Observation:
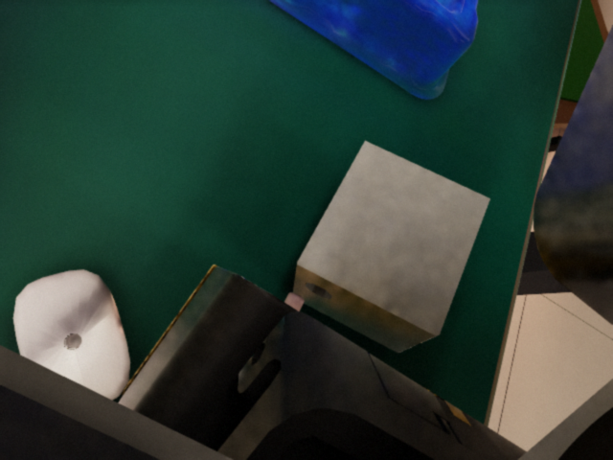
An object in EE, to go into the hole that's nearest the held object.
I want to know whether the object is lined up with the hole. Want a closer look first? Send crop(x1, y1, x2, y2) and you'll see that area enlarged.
crop(270, 260, 370, 360)
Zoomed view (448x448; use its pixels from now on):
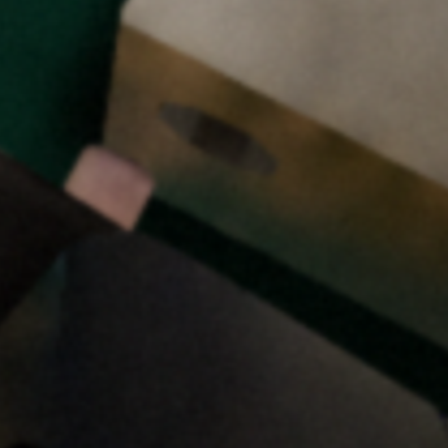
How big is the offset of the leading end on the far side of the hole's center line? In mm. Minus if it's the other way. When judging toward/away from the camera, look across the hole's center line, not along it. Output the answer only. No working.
11
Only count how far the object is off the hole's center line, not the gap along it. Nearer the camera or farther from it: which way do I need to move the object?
Nearer the camera.
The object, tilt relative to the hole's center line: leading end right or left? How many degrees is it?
Left, 1°
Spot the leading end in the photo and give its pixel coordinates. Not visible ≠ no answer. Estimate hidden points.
x=121, y=163
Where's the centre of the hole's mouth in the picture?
x=217, y=138
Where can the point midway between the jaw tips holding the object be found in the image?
x=48, y=304
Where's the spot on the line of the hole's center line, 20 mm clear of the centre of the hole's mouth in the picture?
x=62, y=434
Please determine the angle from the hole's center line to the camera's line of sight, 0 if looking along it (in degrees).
74°
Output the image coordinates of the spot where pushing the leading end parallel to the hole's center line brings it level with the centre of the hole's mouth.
x=132, y=142
